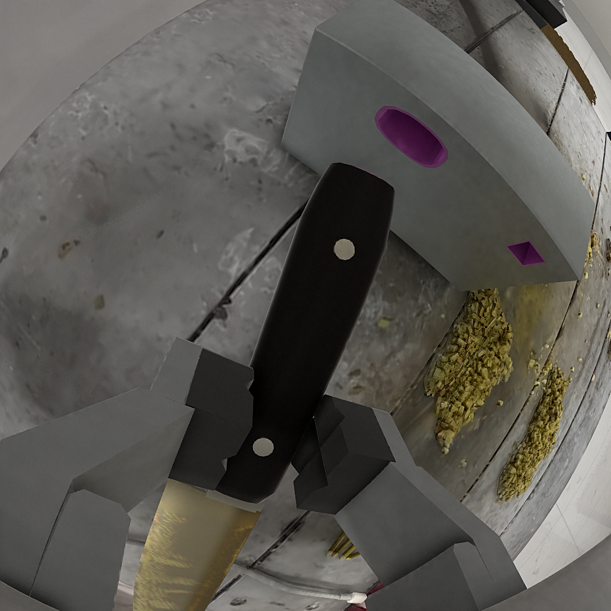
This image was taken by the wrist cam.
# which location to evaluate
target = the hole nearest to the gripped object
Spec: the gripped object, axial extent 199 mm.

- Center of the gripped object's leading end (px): [366, 176]
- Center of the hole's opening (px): [410, 137]
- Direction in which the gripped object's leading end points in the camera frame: [0.39, -0.92, 0.07]
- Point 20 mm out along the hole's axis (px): [374, 188]
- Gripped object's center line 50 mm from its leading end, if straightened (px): [227, 371]
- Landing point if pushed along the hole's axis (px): [405, 124]
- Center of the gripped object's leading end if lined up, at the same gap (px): [373, 189]
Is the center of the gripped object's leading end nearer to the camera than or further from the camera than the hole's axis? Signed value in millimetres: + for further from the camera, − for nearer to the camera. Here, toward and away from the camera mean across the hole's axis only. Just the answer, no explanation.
-2.9
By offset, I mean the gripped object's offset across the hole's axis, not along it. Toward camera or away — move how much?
2.9 mm away from the camera.
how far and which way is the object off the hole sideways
3.1 mm left
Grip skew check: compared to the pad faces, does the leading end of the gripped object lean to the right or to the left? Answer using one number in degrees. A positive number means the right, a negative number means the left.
0
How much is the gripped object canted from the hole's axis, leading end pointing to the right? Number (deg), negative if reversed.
-12
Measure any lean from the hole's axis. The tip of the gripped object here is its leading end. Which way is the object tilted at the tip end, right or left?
Left
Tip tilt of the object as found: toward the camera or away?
As found, the tip is tilted 3° toward the camera.
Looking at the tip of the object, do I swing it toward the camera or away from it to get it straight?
Away
